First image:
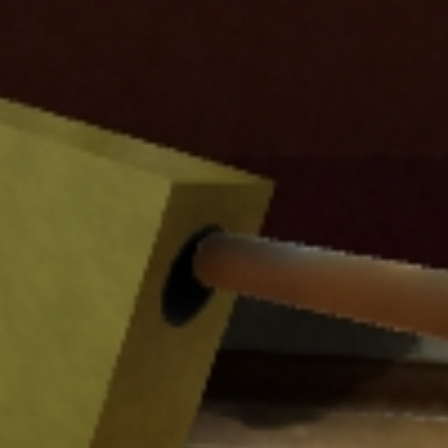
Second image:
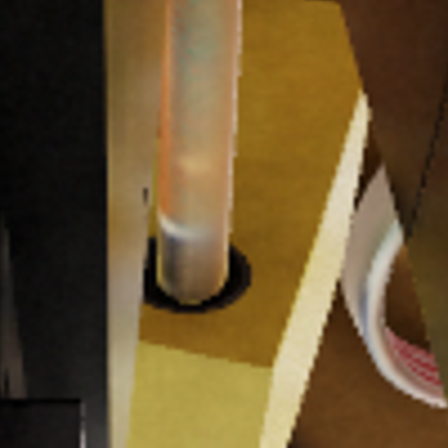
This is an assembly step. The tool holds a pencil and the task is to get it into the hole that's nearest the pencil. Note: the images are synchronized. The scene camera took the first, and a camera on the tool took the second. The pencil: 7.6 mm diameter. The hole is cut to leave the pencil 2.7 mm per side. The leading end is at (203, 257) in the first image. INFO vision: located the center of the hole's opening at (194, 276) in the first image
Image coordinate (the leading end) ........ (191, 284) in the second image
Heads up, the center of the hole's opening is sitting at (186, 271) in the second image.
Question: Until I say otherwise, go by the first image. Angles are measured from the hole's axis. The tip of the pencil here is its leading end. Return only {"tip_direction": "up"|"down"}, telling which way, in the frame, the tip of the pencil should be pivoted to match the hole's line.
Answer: {"tip_direction": "up"}

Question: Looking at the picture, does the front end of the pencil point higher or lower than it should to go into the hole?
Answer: lower

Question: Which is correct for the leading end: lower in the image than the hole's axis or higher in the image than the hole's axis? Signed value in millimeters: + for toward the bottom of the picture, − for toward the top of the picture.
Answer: -3

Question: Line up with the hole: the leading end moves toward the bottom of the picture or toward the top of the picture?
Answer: Down

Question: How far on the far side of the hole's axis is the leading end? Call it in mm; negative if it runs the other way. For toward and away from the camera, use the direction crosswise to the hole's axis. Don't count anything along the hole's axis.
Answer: -2

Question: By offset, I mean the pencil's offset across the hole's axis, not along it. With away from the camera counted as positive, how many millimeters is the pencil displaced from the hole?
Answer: -2 mm
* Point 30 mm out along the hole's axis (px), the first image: (430, 370)
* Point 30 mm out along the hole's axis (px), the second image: (209, 61)
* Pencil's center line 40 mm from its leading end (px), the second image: (200, 22)
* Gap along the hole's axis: 1 mm
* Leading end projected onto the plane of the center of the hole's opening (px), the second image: (190, 291)
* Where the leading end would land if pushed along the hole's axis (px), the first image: (196, 254)

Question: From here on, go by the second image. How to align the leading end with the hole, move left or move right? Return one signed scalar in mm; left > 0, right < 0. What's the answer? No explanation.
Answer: 1
